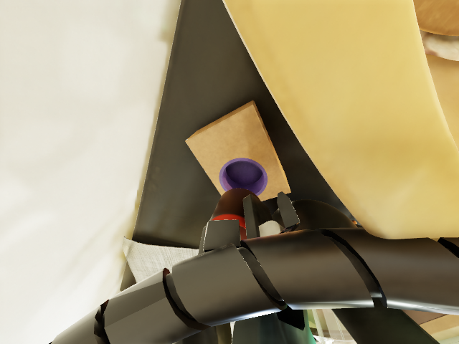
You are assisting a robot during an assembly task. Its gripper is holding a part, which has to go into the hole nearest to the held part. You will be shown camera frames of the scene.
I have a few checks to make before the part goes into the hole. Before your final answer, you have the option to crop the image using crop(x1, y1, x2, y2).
crop(200, 150, 300, 250)
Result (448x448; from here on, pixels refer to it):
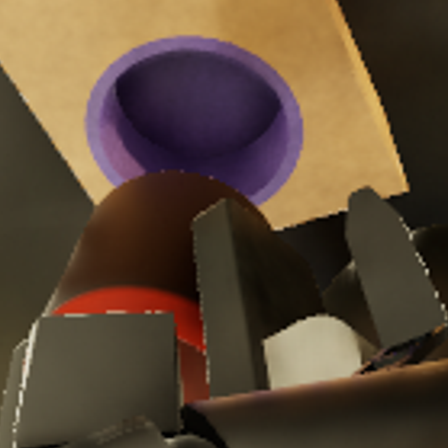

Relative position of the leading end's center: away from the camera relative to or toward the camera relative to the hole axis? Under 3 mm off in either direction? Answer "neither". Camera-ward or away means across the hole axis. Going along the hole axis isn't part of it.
away

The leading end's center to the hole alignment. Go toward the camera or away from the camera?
toward

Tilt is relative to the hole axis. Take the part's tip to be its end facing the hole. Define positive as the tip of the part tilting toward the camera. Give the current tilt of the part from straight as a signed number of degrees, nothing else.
-10.3

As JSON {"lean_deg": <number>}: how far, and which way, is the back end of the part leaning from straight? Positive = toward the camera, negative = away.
{"lean_deg": 10.3}

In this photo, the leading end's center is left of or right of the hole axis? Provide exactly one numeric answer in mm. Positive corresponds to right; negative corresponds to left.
1.1

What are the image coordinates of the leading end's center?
(181, 261)

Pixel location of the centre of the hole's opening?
(191, 135)

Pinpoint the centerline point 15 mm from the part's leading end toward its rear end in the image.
(168, 307)

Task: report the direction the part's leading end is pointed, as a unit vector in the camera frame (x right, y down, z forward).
[0.21, -0.33, 0.92]

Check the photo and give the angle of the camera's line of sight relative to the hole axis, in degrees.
33.1°

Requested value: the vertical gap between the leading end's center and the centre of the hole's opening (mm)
33.4 mm

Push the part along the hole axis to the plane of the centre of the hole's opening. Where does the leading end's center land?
(192, 161)
